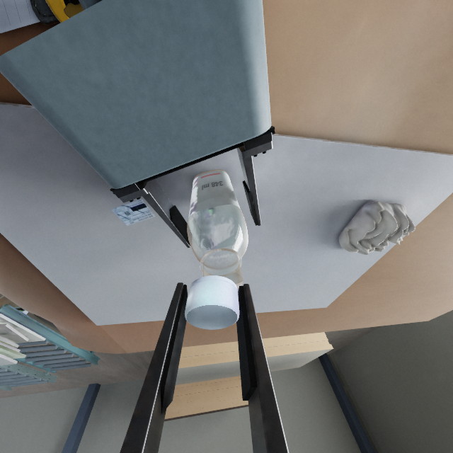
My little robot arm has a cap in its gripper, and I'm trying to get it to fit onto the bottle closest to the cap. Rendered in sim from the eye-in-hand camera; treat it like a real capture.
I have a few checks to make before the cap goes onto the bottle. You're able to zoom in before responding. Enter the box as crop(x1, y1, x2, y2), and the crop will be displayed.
crop(140, 240, 250, 350)
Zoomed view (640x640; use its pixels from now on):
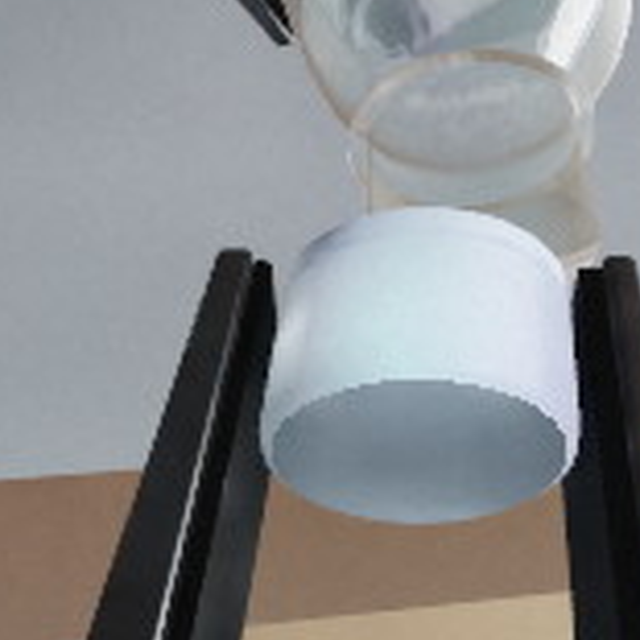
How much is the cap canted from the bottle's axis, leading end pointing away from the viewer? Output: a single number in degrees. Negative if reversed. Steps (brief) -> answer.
If it were straight, the cap would be seen about 61° from end-on
It's seen about 57° from end-on
Its tail end leans 61 - 57 = 4° toward the viewer, so its leading end points away from the viewer
Answer: +4
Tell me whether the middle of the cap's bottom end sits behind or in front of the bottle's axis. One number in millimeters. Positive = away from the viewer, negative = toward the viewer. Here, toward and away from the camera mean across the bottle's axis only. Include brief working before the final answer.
Leading end at x=428, y=296, bottle at x=486, y=254
Gap along the axis ≈ 5.7 mm
Pushed straight on, it lands at x=426, y=257
Its miss has a component of 3.6 px toward the viewer
Scale that way ≈ 3.92 px/mm
Offset = 3.6 / 3.92 = 0.9 mm
Answer: -0.9
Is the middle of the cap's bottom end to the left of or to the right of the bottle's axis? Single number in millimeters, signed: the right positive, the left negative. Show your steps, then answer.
Leading end at x=428, y=296, bottle at x=486, y=254
Gap along the axis ≈ 5.7 mm
Pushed straight on, it lands at x=426, y=257
Its miss has a component of 59.8 px to the left
Scale that way ≈ 7.19 px/mm
Offset = 59.8 / 7.19 = 8.3 mm
Answer: -8.3
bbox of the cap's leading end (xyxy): [287, 206, 567, 371]
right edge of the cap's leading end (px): x=567, y=291
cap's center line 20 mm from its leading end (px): x=420, y=453
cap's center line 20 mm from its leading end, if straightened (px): x=437, y=457
